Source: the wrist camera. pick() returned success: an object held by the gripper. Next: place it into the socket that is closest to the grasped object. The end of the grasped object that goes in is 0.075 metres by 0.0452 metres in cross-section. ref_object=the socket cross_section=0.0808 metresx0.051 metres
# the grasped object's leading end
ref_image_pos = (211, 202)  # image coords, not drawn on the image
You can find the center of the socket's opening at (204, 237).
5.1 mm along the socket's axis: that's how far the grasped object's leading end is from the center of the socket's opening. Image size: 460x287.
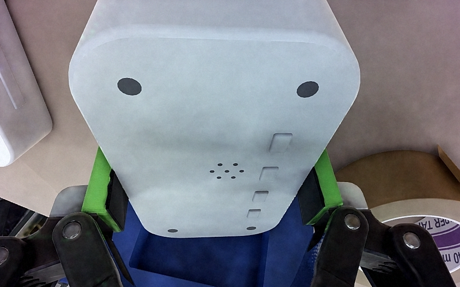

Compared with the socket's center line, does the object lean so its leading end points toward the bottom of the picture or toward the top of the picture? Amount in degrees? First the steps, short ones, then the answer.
Leading end at (211, 202)
50 mm back along its center line: (213, 162)
If it were straight, that would be at (215, 172)
The difference has a component of 10.7 px toward the top of the picture
At about 1.83 px/mm, that's 10.7 / 1.83 = 5.8 mm
Its rear end leans asin(5.8 / 50) = 7° that way, so its leading end points toward the bottom of the picture
Answer: 7 degrees down
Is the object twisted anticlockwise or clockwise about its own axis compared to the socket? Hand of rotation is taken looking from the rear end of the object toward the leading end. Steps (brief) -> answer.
Across its leading end, its midline runs from (173, 203) to (248, 202)
Matched to the socket, that would run from (175, 195) to (247, 210)
So it's rolled about 14° anticlockwise
Answer: Anticlockwise
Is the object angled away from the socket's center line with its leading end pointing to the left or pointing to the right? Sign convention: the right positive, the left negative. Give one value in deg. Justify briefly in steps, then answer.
Leading end at (211, 202)
50 mm back along its center line: (213, 162)
If it were straight, that would be at (215, 172)
The difference has a component of 2.2 px to the left
At about 2.0 px/mm, that's 2.2 / 2.0 = 1.1 mm
Its rear end leans asin(1.1 / 50) = 1° that way, so its leading end points to the right
Answer: 1
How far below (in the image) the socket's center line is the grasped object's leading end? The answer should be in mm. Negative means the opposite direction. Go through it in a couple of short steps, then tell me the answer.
Leading end at (211, 202), socket at (204, 237)
Gap along the axis ≈ 5.1 mm
Pushed straight in, it lands at (211, 205)
Its miss has a component of 32.5 px toward the top of the picture
Scale that way ≈ 1.55 px/mm
Offset = 32.5 / 1.55 = 21.0 mm
Answer: -21.0
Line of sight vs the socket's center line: 10 degrees
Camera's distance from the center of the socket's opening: 18.3 cm
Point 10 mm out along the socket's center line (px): (204, 234)
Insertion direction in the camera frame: [-0.09, 0.49, 0.87]
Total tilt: 7 degrees
